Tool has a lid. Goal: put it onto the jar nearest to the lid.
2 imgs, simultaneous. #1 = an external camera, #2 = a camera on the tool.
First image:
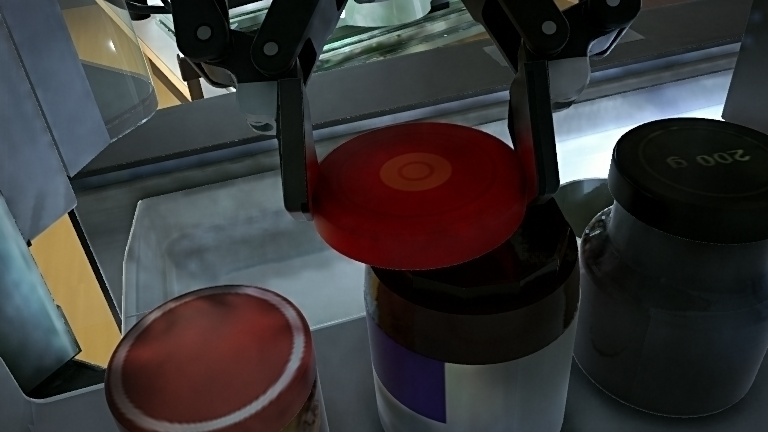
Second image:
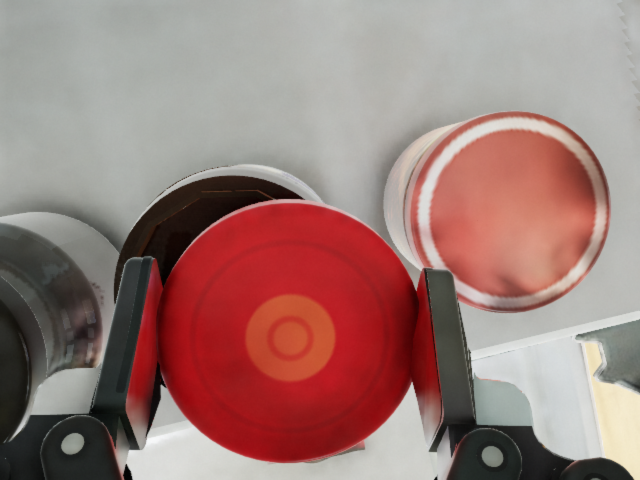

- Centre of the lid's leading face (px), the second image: [289, 326]
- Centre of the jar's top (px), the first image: [470, 222]
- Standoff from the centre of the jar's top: 5.1 mm
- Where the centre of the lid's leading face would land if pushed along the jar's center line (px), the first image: [418, 215]
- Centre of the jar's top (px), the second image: [231, 300]
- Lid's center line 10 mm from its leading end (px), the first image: [416, 173]
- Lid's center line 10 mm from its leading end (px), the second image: [290, 337]
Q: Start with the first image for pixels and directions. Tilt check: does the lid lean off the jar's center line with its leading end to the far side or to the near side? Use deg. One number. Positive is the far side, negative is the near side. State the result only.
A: -1
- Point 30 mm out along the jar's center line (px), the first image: [471, 134]
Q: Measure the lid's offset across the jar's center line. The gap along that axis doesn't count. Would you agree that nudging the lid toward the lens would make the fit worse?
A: No
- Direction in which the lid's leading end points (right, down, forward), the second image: [-0.06, -0.13, 0.99]
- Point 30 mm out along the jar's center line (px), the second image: [218, 329]
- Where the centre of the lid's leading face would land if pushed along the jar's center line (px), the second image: [289, 321]
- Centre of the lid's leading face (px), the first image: [417, 201]
